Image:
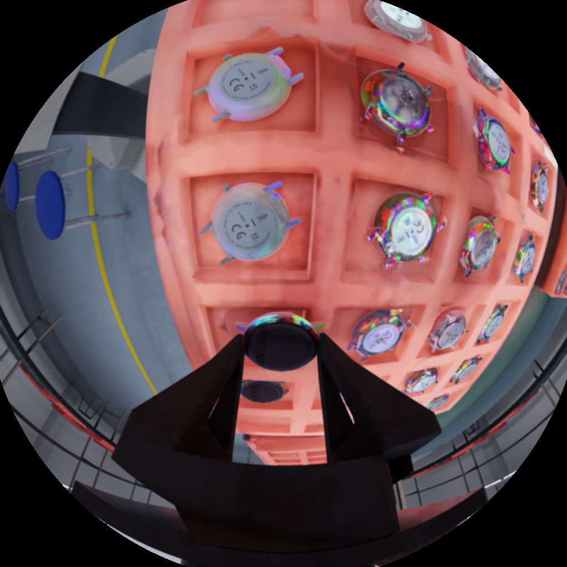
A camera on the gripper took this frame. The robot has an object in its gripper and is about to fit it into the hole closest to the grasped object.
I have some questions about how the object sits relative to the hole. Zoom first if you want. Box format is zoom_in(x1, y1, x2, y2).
zoom_in(120, 180, 400, 460)
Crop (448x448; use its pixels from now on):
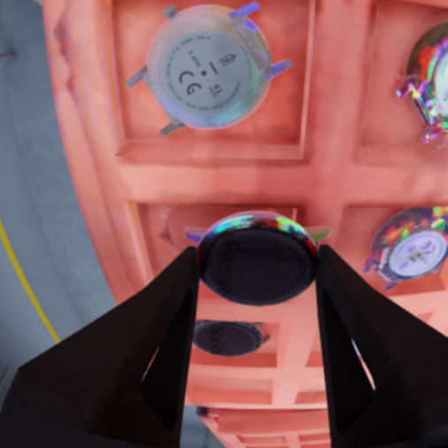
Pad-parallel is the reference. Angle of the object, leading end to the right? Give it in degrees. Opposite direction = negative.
1
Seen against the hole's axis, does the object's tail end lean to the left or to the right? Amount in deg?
0°
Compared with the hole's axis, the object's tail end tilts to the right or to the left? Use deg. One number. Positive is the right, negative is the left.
0
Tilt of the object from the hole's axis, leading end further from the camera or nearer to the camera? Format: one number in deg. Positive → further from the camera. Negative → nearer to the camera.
1
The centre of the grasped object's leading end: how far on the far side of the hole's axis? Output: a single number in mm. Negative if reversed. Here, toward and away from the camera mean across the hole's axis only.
-18.7
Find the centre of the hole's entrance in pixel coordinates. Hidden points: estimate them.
[210, 258]
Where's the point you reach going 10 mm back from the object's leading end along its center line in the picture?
[256, 269]
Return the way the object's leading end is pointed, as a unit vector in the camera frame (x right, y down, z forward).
[0.02, -0.46, 0.89]
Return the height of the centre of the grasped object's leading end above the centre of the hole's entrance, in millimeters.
10.9
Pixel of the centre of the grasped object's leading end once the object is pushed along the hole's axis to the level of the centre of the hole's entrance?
[258, 230]
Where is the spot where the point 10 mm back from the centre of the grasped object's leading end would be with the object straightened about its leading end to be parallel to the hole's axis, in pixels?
[256, 269]
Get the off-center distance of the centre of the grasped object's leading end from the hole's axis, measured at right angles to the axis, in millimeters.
25.8
